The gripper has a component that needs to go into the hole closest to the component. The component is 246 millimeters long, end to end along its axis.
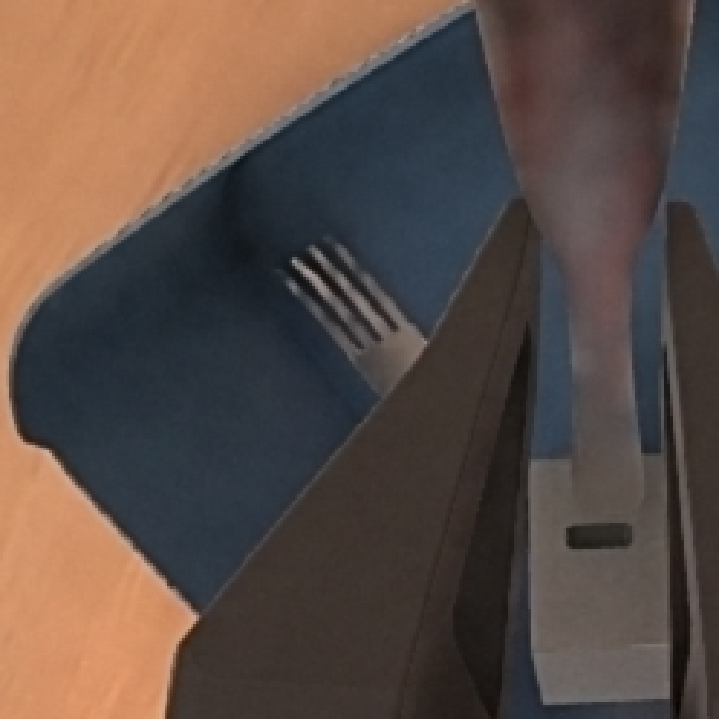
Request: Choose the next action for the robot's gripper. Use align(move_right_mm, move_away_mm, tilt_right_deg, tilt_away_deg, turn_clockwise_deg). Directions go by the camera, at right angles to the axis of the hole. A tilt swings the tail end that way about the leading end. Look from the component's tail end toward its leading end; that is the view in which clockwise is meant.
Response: align(-2.1, 1.7, 1, 12, 0)
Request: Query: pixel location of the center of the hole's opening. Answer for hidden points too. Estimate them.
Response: [599, 535]
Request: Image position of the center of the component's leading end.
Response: [608, 508]
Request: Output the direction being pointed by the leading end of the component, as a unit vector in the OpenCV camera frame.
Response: [0.00, 0.30, 0.95]
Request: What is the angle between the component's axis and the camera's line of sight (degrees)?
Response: 14°
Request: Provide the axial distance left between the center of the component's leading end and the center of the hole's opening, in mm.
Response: 17.3 mm
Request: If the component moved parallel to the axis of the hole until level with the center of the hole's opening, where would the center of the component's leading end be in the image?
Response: [609, 542]
